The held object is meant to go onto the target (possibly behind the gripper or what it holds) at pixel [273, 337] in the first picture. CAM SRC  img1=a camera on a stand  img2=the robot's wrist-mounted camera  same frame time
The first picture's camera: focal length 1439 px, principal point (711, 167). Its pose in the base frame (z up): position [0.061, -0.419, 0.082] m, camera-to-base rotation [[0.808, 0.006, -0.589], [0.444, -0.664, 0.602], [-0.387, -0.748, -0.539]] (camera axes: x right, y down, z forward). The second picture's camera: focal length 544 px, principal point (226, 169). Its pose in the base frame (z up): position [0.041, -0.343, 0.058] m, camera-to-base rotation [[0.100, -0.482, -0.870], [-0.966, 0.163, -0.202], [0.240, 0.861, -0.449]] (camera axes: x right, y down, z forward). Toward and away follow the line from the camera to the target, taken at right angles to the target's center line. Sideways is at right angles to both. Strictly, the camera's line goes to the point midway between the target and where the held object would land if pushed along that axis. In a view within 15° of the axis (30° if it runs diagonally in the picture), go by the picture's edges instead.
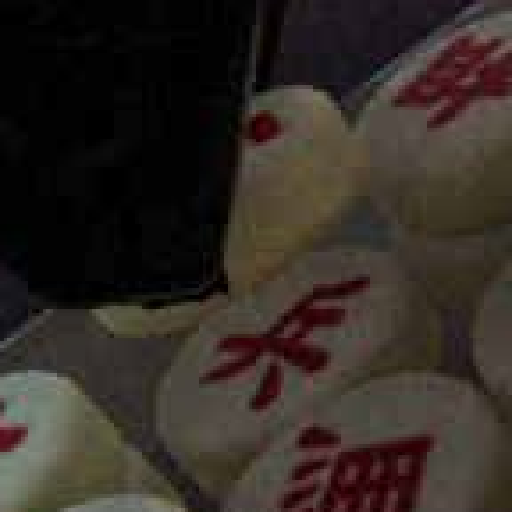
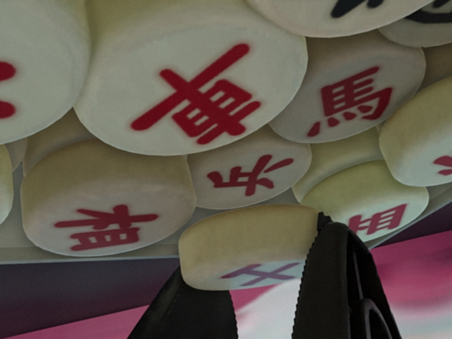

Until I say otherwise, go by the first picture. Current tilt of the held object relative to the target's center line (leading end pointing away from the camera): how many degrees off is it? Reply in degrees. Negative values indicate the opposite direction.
-8

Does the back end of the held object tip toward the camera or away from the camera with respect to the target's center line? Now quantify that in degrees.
Away, 8°
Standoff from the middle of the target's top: 9.8 mm
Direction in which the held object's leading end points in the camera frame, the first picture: [0.43, 0.80, 0.41]
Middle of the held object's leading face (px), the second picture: (251, 225)
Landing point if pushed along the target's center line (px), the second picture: (238, 177)
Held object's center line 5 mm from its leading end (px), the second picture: (256, 252)
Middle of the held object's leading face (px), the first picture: (245, 246)
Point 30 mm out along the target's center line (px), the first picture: (70, 85)
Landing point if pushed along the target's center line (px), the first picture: (305, 321)
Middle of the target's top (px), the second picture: (247, 181)

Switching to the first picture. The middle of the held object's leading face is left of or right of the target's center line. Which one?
Right

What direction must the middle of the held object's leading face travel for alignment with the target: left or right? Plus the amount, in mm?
Left, 3.0 mm

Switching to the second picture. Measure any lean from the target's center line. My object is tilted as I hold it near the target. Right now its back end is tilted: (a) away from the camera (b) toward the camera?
a

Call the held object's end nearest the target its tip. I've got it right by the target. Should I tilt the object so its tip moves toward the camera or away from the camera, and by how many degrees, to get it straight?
Tip away from the camera, 5°
